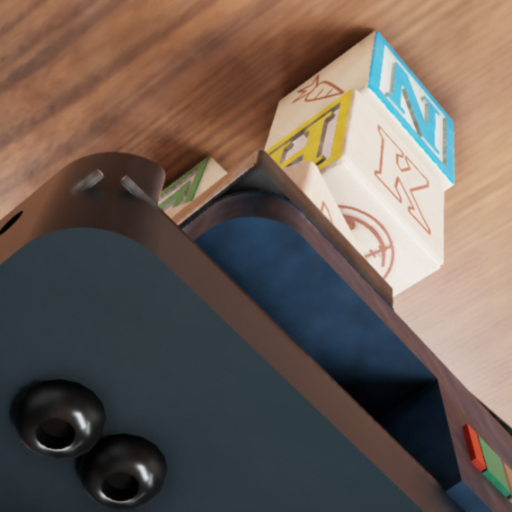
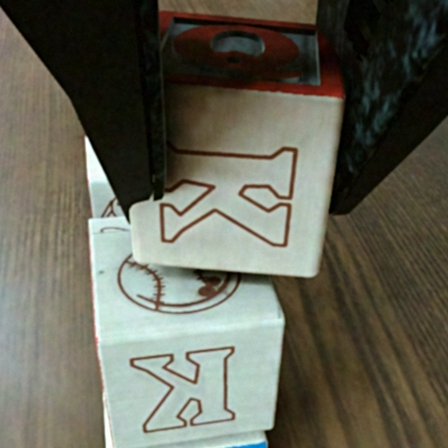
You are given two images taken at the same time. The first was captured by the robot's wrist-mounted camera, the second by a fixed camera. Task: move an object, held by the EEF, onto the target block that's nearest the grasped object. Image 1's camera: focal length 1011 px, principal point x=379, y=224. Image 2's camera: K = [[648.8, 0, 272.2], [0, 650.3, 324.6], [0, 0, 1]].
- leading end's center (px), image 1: x=274, y=249
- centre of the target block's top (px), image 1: x=334, y=253
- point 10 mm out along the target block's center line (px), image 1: x=329, y=284
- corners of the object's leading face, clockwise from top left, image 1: x=163, y=209, x=312, y=156, x=382, y=287, x=241, y=331
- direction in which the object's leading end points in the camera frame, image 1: [0.07, -0.54, 0.84]
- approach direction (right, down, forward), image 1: [0.06, -0.55, 0.84]
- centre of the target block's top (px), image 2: x=181, y=270
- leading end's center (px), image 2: x=232, y=221
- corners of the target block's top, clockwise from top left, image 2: x=87, y=229, x=249, y=217, x=287, y=317, x=93, y=339
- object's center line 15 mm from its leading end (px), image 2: x=236, y=142
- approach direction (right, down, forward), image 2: [-0.07, 0.74, 0.67]
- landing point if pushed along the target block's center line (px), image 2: x=231, y=248
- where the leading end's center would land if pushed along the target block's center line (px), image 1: x=279, y=231
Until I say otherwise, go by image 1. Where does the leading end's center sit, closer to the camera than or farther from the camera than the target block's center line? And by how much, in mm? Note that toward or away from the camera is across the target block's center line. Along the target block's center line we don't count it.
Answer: 2.3 mm closer
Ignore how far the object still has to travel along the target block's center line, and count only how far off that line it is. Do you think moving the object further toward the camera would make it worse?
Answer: Yes
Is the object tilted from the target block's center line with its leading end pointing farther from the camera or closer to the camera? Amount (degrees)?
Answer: 0°
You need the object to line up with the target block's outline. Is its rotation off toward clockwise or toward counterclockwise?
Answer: It's off toward clockwise.
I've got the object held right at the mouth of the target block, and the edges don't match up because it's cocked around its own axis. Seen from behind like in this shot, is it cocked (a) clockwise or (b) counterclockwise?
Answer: a
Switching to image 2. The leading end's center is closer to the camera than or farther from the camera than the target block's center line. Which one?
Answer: farther
